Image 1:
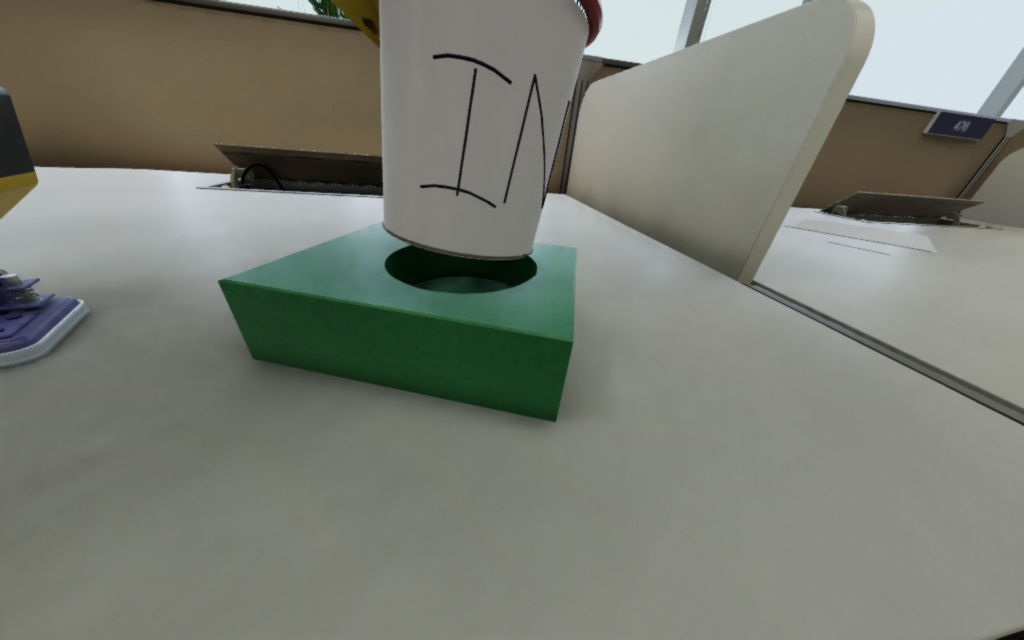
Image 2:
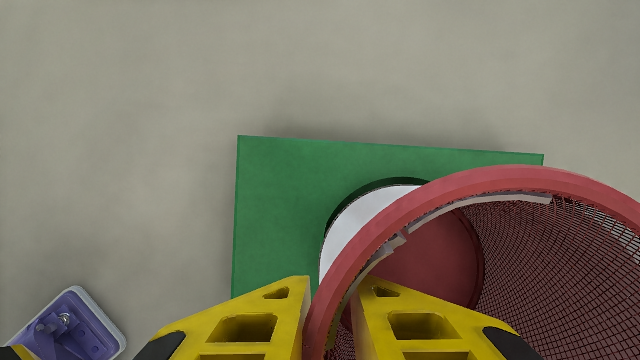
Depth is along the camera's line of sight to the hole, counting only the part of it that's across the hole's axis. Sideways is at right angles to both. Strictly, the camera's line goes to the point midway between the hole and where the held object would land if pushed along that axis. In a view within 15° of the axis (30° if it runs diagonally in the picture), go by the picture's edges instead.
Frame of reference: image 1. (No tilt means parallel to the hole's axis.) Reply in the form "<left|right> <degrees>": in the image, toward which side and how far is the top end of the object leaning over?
right 8
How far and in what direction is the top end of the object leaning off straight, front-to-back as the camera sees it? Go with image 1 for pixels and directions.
2° away from the camera
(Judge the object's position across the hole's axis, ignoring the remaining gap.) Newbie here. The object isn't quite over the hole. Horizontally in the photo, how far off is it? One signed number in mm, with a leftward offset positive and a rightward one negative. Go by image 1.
+1.4 mm
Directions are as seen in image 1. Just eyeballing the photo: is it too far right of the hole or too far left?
It's too far left.
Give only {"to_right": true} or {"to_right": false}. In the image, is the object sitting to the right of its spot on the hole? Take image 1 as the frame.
{"to_right": false}
